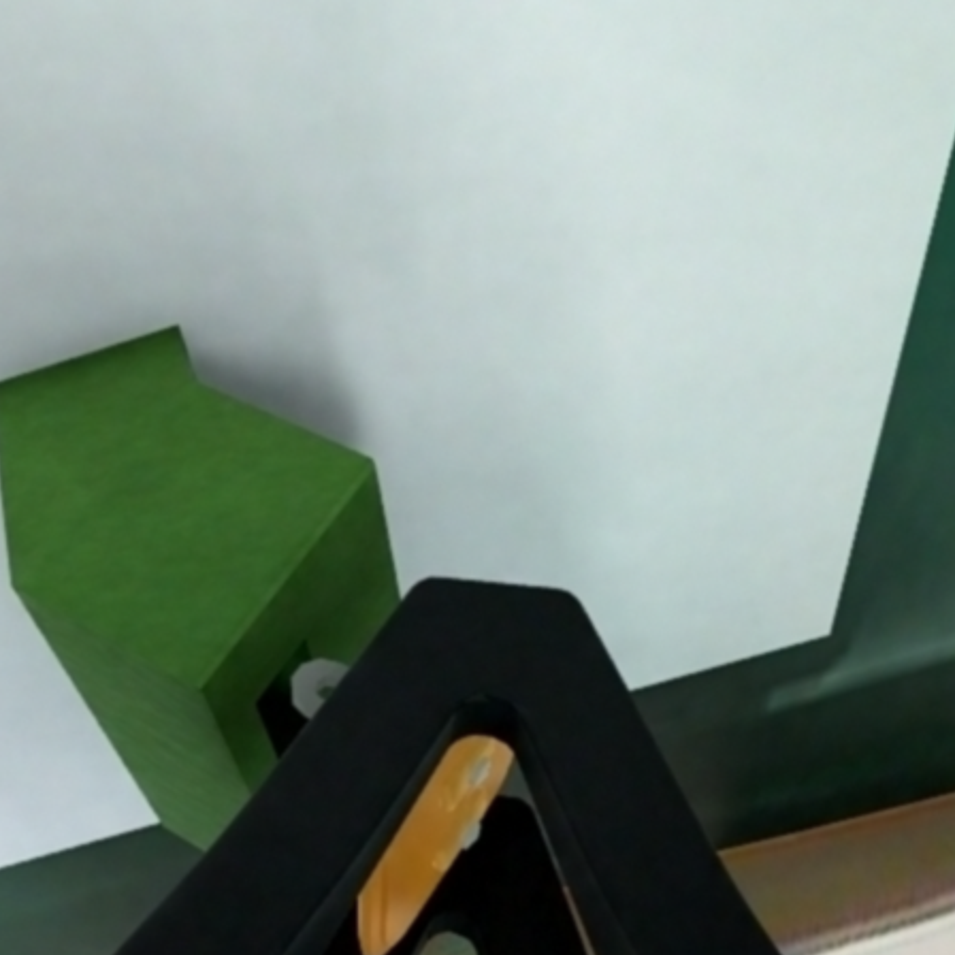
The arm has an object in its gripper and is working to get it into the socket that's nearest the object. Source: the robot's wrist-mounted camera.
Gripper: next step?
Swing the object's tail end 4° nearer to the camera, pivoting on its leading end. Roll it 8° anticlockwise, as seen from its tail end. Move the object 9.7 mm further from the camera. Then push it straight in.

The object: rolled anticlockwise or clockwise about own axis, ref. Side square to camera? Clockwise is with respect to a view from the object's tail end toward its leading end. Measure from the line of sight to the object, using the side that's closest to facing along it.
Clockwise

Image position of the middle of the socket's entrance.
(294, 710)

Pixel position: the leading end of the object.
(299, 711)

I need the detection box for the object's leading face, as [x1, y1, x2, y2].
[281, 652, 315, 766]

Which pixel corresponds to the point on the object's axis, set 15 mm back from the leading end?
(427, 778)

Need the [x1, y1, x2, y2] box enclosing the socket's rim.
[255, 637, 330, 778]

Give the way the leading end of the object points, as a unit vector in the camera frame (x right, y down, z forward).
[-0.84, -0.45, 0.30]

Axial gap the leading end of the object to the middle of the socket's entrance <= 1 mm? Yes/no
No

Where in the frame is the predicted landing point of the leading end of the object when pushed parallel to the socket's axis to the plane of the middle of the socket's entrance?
(261, 690)
